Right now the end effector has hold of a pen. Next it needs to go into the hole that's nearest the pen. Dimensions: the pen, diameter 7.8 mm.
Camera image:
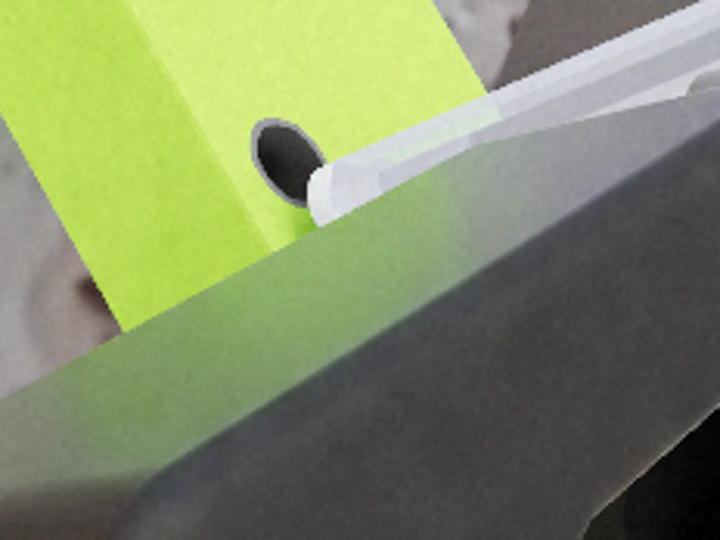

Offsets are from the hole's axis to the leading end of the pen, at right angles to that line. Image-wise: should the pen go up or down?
Up
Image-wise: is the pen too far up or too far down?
Too far down
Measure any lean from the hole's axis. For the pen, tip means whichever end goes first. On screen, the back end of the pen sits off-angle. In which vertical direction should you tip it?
Up
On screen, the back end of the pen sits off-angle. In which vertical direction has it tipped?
Down
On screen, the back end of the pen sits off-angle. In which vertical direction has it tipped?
Down
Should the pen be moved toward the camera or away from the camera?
away from the camera
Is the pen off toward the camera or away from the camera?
toward the camera
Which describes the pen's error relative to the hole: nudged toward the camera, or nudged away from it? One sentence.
It's nudged toward the camera.
